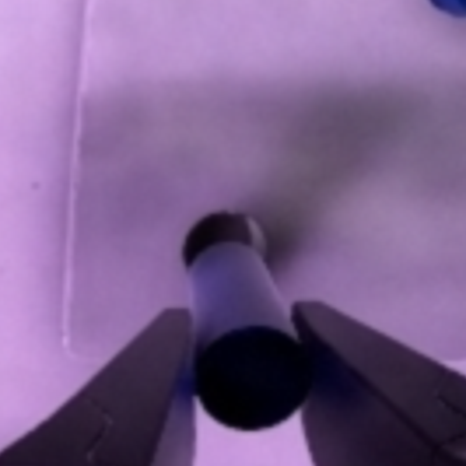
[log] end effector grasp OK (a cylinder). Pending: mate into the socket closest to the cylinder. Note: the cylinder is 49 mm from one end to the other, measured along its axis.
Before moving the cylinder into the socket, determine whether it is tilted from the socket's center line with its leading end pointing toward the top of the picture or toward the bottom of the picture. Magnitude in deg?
Up, 1 degree
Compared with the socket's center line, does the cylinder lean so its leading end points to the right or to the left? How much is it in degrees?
Right, 6 degrees
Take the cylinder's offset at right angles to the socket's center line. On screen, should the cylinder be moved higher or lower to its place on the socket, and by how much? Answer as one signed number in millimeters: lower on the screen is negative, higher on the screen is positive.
+5 mm
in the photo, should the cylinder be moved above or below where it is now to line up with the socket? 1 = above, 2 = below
1
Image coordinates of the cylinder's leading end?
(228, 279)
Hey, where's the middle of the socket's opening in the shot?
(225, 252)
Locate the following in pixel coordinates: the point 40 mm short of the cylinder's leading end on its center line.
(246, 354)
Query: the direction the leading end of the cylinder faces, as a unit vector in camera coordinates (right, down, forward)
[-0.01, -0.06, 1.00]
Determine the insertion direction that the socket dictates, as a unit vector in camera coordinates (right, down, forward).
[-0.13, -0.04, 0.99]
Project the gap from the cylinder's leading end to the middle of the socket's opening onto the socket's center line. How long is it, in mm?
Can't tell exactly from this far: about 0 to 10 mm. A closer look would help.
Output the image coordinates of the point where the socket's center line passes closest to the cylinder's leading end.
(227, 255)
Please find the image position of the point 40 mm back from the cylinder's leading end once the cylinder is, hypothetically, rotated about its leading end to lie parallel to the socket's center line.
(277, 348)
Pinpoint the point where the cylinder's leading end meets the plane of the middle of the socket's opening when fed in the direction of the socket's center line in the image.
(226, 276)
